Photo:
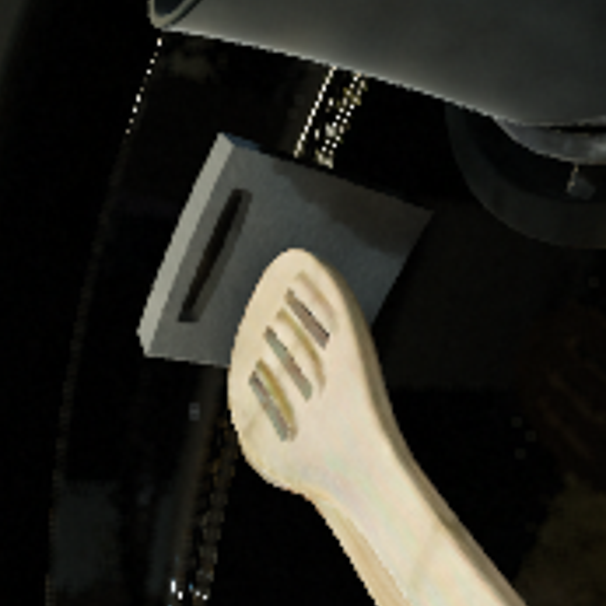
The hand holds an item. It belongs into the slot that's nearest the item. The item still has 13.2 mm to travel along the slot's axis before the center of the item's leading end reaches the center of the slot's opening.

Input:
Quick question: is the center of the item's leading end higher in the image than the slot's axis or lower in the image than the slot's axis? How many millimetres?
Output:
17.1 mm lower
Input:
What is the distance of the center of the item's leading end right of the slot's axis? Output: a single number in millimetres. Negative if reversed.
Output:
3.6
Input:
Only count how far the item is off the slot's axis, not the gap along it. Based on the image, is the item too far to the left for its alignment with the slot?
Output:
No
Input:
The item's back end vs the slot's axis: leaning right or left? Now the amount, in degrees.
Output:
1° left
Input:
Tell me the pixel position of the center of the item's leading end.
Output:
[255, 304]
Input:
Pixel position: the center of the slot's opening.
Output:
[215, 258]
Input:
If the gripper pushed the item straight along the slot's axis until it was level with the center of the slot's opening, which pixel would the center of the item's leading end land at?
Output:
[246, 290]
